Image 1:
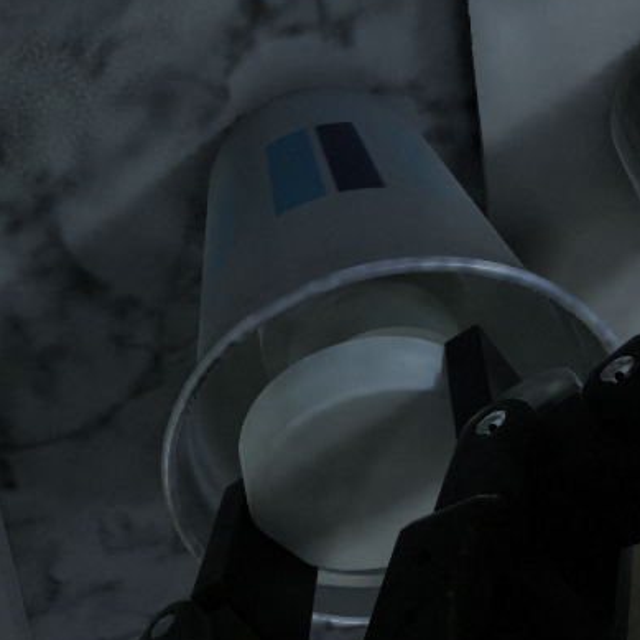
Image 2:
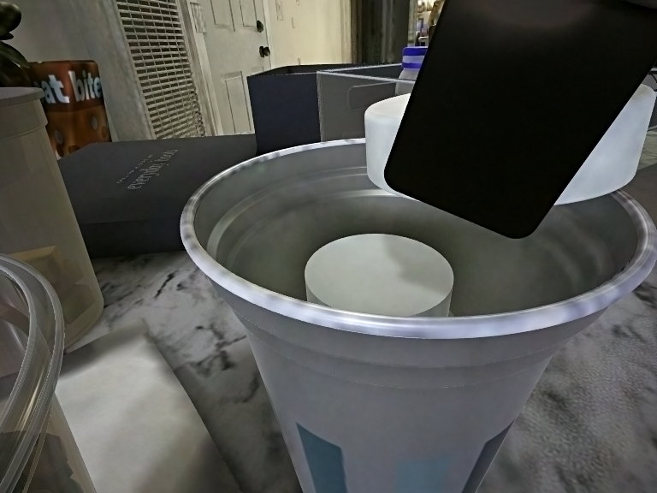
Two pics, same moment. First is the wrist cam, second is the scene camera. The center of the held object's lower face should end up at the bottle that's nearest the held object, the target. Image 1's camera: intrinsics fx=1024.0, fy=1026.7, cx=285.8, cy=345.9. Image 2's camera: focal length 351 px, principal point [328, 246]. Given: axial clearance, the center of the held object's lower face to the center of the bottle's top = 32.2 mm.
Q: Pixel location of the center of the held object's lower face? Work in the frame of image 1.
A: [365, 434]

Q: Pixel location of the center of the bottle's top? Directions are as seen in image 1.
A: [387, 403]

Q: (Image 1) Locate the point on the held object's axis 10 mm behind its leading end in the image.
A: [377, 474]

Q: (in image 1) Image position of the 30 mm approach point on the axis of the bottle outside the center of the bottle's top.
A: [415, 499]

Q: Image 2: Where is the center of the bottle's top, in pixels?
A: [377, 268]

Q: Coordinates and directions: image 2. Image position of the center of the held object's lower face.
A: [484, 164]

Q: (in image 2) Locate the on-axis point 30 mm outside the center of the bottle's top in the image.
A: [380, 162]

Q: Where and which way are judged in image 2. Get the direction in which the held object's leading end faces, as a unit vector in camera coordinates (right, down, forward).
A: [0.12, 0.87, 0.47]

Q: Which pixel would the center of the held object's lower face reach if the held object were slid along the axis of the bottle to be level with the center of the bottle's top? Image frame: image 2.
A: [461, 292]

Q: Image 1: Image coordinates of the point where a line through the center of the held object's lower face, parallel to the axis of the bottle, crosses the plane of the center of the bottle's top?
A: [339, 333]

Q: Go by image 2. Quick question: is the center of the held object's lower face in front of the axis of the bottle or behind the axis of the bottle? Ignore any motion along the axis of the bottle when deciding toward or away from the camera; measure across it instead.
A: In front

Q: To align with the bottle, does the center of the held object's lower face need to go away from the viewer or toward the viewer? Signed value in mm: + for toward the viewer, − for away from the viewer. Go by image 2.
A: -6.4

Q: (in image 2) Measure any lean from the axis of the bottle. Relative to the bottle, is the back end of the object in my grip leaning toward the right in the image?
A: No

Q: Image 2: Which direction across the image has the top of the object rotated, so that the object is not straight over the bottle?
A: Left

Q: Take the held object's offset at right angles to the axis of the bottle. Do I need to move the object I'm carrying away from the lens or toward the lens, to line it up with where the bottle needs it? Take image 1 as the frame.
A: I need to move it away from the lens.

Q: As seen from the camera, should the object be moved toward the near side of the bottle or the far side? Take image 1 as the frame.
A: far
